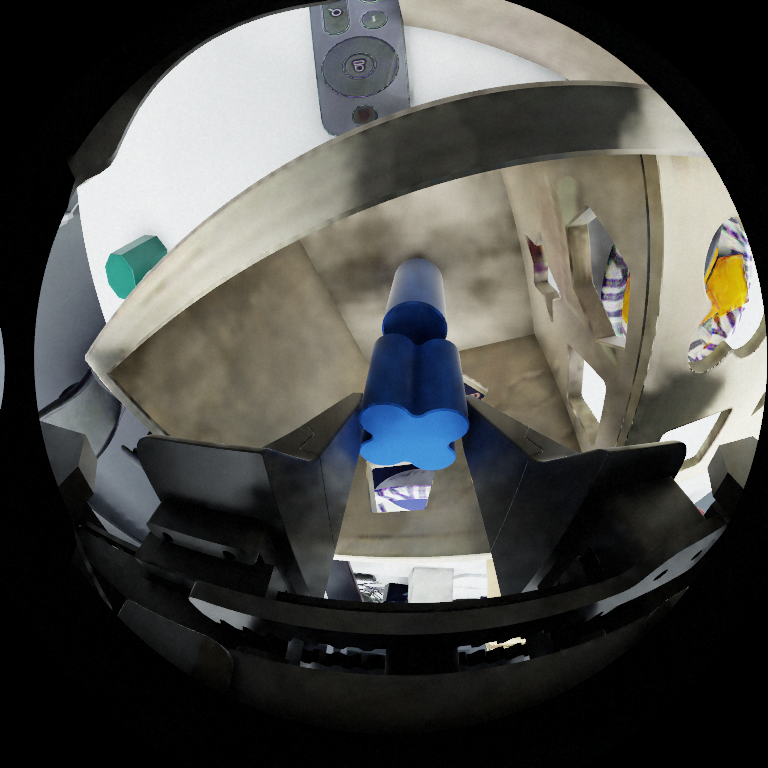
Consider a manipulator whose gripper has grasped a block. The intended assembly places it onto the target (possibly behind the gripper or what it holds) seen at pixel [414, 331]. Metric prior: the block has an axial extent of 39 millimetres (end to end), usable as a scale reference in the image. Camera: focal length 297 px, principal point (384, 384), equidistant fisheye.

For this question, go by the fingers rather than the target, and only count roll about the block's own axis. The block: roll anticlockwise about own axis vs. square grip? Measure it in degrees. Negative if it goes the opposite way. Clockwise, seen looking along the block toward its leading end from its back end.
-3
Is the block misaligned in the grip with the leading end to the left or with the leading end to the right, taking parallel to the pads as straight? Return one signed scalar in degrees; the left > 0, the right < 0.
-4
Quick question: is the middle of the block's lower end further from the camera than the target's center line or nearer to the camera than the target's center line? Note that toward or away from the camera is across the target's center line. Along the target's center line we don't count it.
further
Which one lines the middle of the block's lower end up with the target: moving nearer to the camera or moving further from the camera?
nearer
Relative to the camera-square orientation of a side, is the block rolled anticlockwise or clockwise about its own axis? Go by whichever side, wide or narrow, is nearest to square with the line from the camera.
clockwise
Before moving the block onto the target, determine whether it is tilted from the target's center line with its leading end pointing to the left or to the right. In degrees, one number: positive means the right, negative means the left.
-2
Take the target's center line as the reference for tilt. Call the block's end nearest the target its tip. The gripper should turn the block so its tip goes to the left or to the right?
So the tip goes to the right.
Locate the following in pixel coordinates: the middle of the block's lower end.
(413, 369)
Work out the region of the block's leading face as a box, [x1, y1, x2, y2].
[371, 330, 463, 402]
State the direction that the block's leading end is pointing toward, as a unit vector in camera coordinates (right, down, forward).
[0.10, -0.68, 0.73]
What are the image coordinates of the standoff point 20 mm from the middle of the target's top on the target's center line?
(412, 359)
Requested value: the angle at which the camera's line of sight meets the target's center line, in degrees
33°
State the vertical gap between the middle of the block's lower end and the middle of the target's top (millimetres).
9.1 mm
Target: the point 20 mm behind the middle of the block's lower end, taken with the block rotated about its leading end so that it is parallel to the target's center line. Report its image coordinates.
(411, 402)
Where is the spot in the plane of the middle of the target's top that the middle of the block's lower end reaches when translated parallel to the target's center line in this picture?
(414, 357)
